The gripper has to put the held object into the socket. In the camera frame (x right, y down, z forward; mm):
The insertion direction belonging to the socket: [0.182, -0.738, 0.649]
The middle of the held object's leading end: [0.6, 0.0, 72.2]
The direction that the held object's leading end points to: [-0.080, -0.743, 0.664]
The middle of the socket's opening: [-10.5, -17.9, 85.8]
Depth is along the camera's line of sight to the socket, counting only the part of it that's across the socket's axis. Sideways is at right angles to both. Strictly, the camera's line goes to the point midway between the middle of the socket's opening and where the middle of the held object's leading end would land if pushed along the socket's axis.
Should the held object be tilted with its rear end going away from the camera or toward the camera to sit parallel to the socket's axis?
away
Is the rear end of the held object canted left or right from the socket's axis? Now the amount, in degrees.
right, 14.3°
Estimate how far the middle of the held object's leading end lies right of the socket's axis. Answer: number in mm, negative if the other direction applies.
14.8
